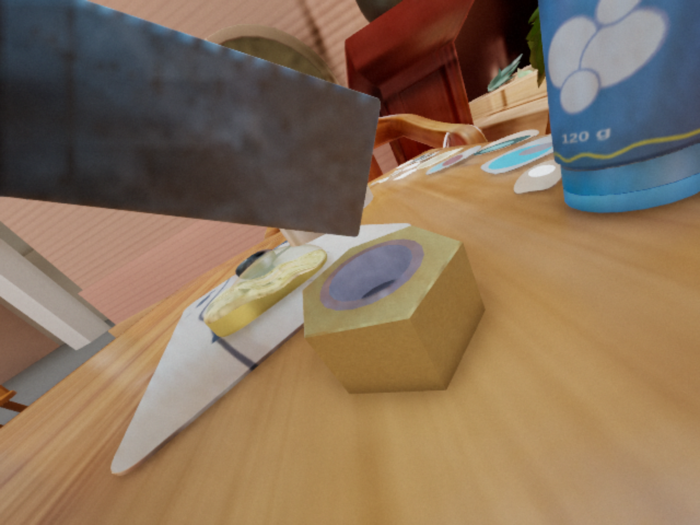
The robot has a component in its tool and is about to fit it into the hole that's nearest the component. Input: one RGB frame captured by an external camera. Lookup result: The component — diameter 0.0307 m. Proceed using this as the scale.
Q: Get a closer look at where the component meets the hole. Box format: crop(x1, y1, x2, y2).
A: crop(240, 180, 430, 370)
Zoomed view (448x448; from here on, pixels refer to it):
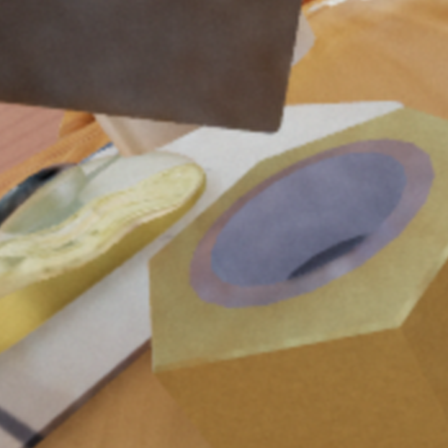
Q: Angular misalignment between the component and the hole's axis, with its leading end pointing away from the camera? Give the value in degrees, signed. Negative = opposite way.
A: -1
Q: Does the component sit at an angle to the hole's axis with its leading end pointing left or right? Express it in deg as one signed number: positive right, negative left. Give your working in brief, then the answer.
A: Leading end at [215, 93]
10 mm back along its center line: [176, 28]
If it were straight, that would be at [178, 27]
The difference has a component of 1.7 px left
At about 7.55 px/mm, that's 1.7 / 7.55 = 0.2 mm
Its upper end leans asin(0.2 / 10) = 1° that way, so its leading end points right
So: 1
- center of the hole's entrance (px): [302, 211]
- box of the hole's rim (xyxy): [210, 151, 405, 287]
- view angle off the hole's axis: 64°
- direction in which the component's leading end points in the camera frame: [0.49, 0.80, 0.35]
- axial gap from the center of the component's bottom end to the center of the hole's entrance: 22.5 mm
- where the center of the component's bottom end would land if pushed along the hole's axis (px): [287, 220]
